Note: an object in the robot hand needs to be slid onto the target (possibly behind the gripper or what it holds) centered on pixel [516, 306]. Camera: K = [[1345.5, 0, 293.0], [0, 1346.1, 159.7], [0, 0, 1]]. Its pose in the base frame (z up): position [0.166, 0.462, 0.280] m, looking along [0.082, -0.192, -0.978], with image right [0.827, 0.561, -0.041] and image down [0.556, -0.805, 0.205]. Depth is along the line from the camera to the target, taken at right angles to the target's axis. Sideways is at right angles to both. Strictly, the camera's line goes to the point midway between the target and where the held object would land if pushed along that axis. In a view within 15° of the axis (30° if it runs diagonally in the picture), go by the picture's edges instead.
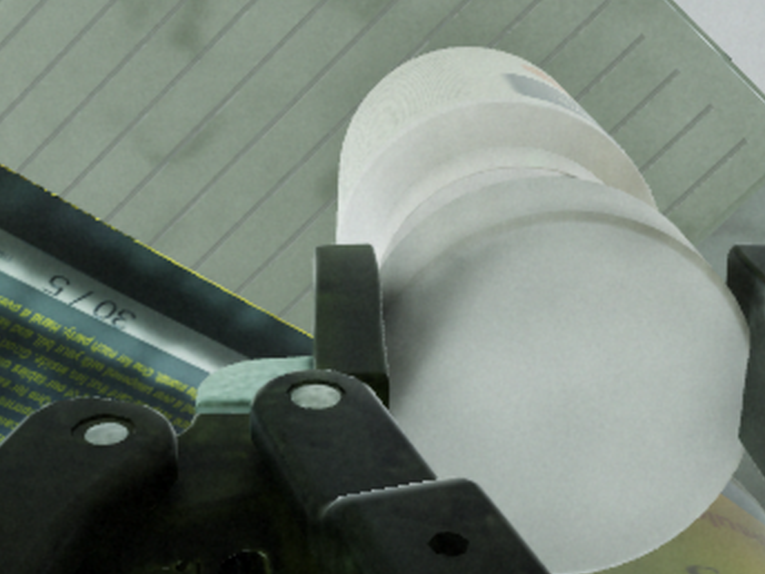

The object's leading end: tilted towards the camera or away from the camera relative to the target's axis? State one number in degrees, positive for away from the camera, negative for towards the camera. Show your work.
If it were straight, the object would be seen about 21° from end-on
It's seen about 25° from end-on
Its rear end leans 25 - 21 = 4° away from the camera, so its leading end points towards the camera
Answer: -4

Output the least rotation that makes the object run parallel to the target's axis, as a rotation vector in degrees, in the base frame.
[-1, -4, 0]

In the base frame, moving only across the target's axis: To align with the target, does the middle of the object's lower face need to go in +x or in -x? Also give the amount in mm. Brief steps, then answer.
Move right ≈ -0.4 mm, along [0.55, 0.83, 0.00]
Move away from the camera ≈ -0.1 mm, along [0.83, -0.55, 0.00]
x: -0.4 × 0.55 + -0.1 × 0.83 = -0.3 mm
Answer: -x, 0.3 mm

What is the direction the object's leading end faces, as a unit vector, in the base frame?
[-0.06, 0.02, -1.00]

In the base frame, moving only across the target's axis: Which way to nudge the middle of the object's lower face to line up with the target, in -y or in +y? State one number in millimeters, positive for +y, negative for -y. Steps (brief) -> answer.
Move right ≈ -0.4 mm, along [0.55, 0.83, 0.00]
Move away from the camera ≈ -0.1 mm, along [0.83, -0.55, 0.00]
y: -0.4 × 0.83 + -0.1 × -0.55 = -0.3 mm
Answer: -0.3

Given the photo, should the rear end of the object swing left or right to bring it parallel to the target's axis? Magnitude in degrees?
Left, 1°
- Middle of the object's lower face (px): [537, 351]
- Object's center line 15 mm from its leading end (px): [559, 401]
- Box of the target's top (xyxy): [373, 168, 661, 439]
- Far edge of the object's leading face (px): [596, 504]
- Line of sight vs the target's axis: 19°
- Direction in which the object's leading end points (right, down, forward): [0.00, -0.26, 0.97]
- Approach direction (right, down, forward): [0.04, -0.20, 0.98]
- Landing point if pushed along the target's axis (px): [519, 305]
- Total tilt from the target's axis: 4°
